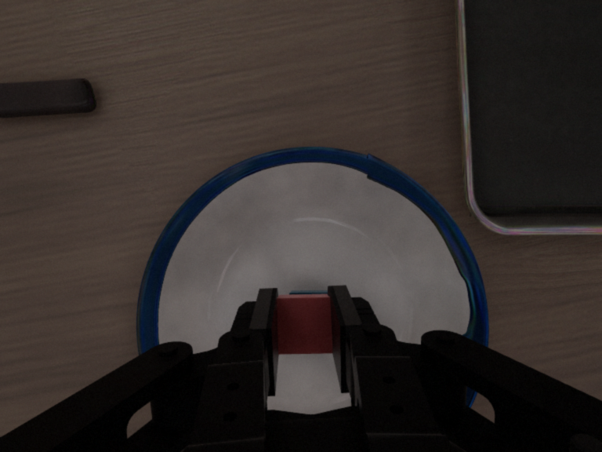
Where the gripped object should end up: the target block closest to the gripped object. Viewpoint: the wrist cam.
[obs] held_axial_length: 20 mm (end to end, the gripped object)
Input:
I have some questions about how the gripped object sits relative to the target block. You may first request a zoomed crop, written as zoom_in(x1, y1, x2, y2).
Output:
zoom_in(230, 260, 350, 380)
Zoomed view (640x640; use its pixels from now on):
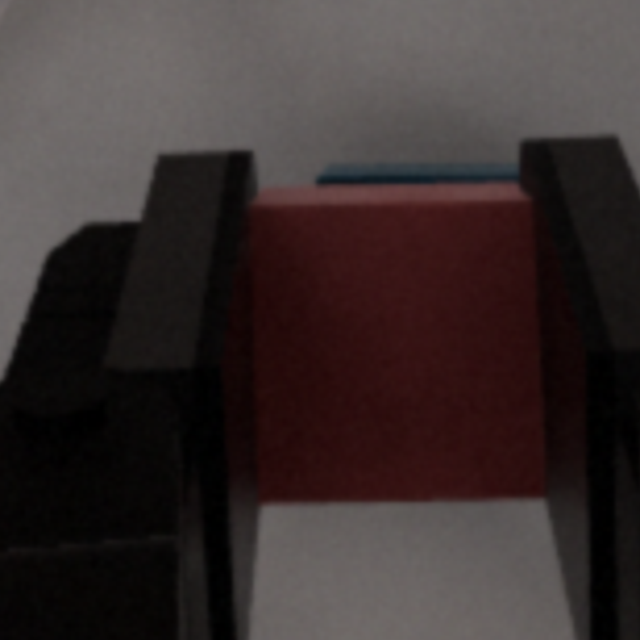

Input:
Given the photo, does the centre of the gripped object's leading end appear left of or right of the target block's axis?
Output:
left

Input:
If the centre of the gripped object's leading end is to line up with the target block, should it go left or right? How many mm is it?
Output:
3.7 mm right

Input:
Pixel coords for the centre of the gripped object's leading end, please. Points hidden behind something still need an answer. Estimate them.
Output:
[393, 314]

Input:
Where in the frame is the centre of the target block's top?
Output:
[438, 301]

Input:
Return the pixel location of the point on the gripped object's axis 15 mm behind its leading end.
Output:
[394, 341]

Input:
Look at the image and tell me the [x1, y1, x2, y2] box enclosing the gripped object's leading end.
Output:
[260, 181, 527, 450]

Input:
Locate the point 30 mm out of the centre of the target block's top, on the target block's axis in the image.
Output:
[445, 352]

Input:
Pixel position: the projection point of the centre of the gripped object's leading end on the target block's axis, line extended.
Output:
[440, 316]

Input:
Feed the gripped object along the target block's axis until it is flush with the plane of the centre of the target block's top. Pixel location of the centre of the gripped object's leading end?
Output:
[394, 300]

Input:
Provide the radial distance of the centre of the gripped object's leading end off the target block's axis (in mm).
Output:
3.7

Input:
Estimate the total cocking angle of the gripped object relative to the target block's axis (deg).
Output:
1
